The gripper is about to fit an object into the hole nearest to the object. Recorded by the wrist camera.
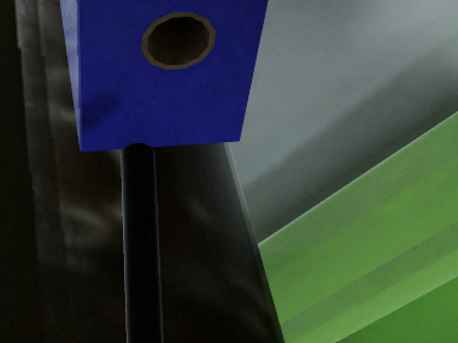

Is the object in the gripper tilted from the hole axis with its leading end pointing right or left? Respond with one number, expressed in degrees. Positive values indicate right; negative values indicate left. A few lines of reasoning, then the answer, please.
Leading end at (137, 153)
20 mm back along its center line: (143, 298)
If it were straight, that would be at (160, 293)
The difference has a component of 17.7 px left
At about 8.56 px/mm, that's 17.7 / 8.56 = 2.1 mm
Its rear end leans asin(2.1 / 20) = 6° that way, so its leading end points right
Final answer: 6
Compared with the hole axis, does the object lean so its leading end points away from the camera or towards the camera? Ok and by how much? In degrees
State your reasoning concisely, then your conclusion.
Leading end at (137, 153)
20 mm back along its center line: (143, 298)
If it were straight, that would be at (160, 293)
The difference has a component of 3.0 px away from the camera
At about 4.43 px/mm, that's 3.0 / 4.43 = 0.7 mm
Its rear end leans asin(0.7 / 20) = 2° that way, so its leading end points towards the camera
Final answer: 2 degrees towards
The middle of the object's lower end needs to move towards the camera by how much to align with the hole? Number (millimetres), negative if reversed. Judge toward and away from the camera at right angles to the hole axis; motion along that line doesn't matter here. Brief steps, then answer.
Leading end at (137, 153), hole at (178, 41)
Gap along the axis ≈ 10.5 mm
Pushed straight in, it lands at (127, 86)
Its miss has a component of 34.6 px away from the camera
Scale that way ≈ 5.9 px/mm
Offset = 34.6 / 5.9 = 5.9 mm
Final answer: 5.9
